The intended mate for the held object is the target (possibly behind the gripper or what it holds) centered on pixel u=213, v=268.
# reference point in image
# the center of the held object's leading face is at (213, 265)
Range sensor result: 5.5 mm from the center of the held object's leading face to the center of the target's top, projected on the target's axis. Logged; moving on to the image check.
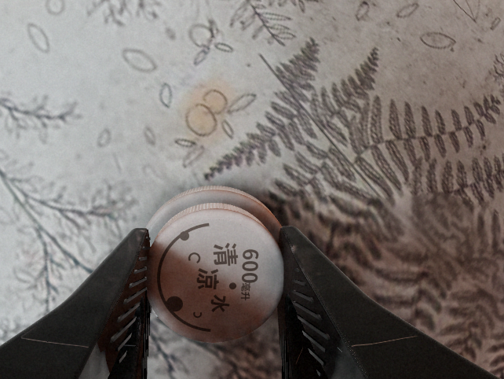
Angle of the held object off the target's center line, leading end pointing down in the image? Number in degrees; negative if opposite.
1.7
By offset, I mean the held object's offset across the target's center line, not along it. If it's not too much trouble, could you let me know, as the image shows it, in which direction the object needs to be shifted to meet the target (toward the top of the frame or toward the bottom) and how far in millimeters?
Toward the bottom of the frame, 1.9 mm
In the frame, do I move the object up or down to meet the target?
down
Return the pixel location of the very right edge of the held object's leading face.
(277, 263)
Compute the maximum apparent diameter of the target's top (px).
158 px
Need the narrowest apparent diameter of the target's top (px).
149 px
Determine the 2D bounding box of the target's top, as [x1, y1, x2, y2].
[134, 190, 292, 340]
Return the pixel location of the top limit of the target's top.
(213, 189)
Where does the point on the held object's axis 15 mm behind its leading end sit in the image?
(214, 278)
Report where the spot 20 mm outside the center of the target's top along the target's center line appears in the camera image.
(214, 288)
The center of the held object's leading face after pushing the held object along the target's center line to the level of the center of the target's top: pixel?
(213, 260)
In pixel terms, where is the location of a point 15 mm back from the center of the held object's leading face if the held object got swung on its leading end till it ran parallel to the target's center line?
(214, 280)
